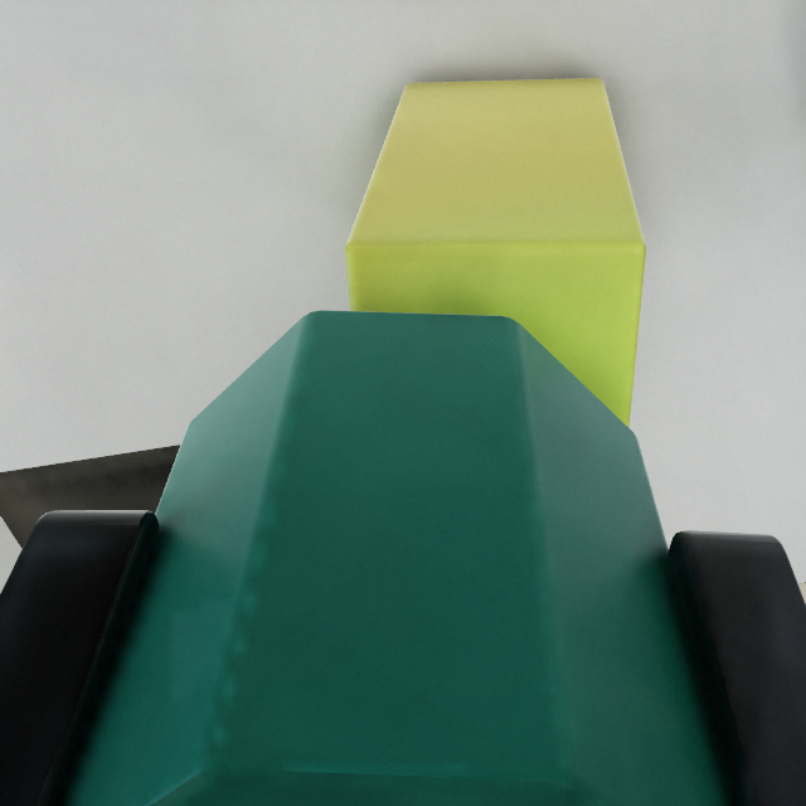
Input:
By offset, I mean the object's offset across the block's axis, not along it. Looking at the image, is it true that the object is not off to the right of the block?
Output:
Yes
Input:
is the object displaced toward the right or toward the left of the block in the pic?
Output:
toward the left
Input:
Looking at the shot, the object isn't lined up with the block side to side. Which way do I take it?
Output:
Right
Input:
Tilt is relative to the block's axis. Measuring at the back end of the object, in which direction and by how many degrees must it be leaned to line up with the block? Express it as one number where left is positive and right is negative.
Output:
+4°
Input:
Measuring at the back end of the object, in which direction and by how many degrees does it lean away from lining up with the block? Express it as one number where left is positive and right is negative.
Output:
-4°
